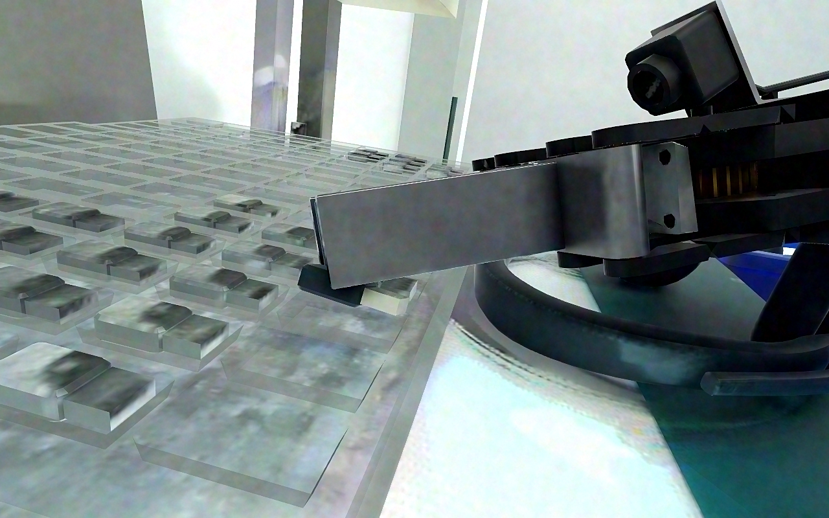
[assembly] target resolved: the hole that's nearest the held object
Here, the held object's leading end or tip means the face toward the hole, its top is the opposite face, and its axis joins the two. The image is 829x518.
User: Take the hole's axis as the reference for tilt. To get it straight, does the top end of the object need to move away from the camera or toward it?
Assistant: Toward
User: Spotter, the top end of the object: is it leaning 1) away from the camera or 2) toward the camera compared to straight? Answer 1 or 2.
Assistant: 1
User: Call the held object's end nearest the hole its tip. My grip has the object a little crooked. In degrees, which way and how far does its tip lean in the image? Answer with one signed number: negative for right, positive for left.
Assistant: 10°
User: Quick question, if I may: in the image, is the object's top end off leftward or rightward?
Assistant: It is off 10° rightward.
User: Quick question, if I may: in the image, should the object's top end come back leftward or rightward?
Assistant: It should come back 10° leftward.
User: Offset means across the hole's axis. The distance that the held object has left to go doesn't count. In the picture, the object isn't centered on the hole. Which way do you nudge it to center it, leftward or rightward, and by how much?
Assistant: Leftward, 1.0 mm
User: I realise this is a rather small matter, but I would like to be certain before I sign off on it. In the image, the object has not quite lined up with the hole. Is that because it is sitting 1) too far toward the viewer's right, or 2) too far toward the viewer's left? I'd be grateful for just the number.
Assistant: 1
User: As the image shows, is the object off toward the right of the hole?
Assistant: Yes
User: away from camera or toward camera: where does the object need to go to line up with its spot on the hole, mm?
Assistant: away from camera, 4.0 mm
